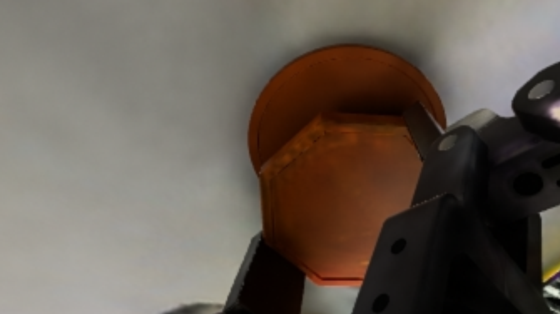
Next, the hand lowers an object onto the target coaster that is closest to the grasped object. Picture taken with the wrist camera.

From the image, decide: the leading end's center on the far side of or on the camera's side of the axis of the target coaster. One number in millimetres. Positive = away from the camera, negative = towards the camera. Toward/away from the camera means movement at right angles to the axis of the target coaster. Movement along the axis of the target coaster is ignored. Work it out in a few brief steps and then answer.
Leading end at (357, 203), target coaster at (349, 148)
Gap along the axis ≈ 8.3 mm
Pushed straight on, it lands at (355, 189)
Its miss has a component of 41.4 px away from the camera
Scale that way ≈ 2.42 px/mm
Offset = 41.4 / 2.42 = 17.1 mm
=> 17.1
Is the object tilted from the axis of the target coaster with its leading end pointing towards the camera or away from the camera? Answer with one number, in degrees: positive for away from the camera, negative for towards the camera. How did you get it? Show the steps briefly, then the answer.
If it were straight, the object would be seen about 38° from end-on
It's seen about 32° from end-on
Its tail end leans 38 - 32 = 6° towards the camera, so its leading end points away from the camera
=> 6
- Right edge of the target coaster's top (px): (448, 135)
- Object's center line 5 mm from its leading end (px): (358, 211)
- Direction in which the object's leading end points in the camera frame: [-0.08, -0.50, 0.86]
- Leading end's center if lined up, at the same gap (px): (350, 161)
